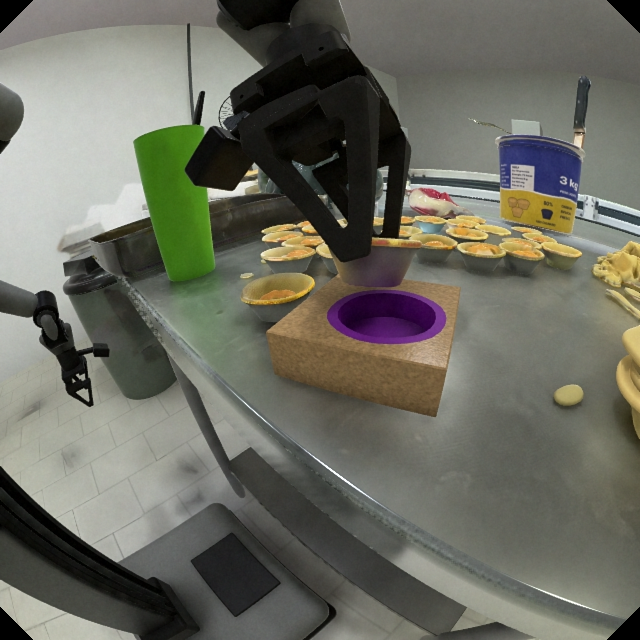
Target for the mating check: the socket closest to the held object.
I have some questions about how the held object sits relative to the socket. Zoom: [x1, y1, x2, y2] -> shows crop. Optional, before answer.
[240, 170, 450, 380]
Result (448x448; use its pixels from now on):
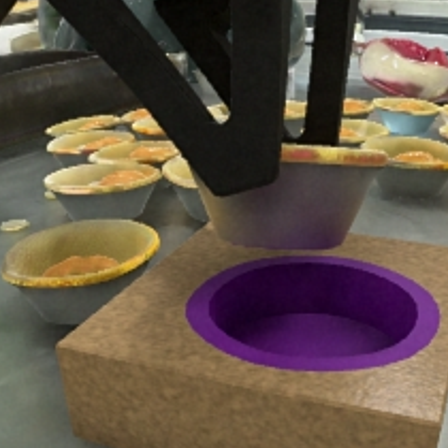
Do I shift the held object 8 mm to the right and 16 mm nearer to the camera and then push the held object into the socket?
No. Swing the held object's back end 3° to the left and 15° nearer to the camera, pivoting on its bottom. Then make that move, and push it straight in.
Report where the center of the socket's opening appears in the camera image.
(313, 304)
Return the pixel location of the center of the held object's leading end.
(279, 242)
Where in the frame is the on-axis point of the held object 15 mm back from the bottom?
(282, 183)
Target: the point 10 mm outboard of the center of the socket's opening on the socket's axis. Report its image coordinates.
(314, 265)
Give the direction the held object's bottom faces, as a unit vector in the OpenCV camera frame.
[-0.02, 0.97, 0.24]
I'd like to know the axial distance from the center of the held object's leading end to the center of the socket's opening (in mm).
9
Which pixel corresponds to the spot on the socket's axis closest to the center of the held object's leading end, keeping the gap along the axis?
(314, 268)
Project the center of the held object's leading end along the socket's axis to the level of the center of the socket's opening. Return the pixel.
(279, 275)
